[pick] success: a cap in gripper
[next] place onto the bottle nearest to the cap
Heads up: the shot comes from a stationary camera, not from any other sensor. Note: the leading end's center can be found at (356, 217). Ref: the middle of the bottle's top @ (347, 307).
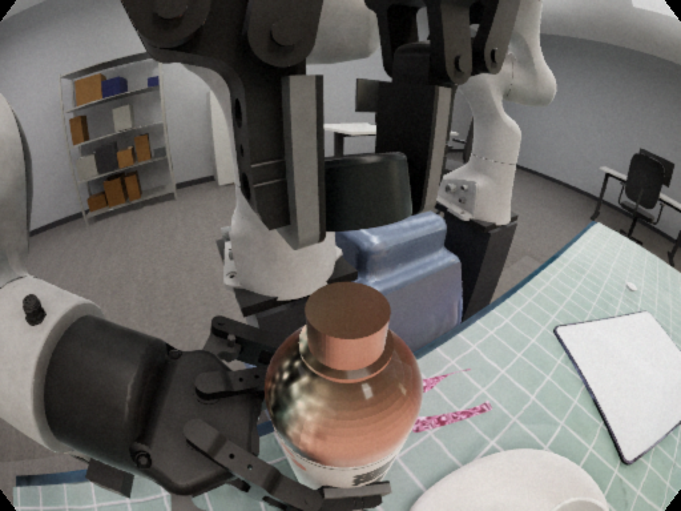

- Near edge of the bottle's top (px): (345, 339)
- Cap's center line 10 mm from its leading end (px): (352, 181)
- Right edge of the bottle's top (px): (390, 309)
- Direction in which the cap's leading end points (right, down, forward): [0.13, 0.94, 0.32]
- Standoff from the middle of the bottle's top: 24.1 mm
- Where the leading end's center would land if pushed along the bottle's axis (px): (353, 286)
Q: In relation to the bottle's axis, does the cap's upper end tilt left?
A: Yes
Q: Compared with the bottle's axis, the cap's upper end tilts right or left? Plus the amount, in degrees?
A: Left, 9°
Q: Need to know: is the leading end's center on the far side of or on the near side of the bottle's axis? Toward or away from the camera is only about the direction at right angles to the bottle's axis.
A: Far side
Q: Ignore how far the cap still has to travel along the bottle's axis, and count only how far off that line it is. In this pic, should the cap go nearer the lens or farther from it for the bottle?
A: Nearer
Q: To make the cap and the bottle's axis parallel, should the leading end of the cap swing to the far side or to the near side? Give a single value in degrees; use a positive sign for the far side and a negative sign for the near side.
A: 12
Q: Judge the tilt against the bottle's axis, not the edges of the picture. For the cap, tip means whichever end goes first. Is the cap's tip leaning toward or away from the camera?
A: It's leaning toward the camera.
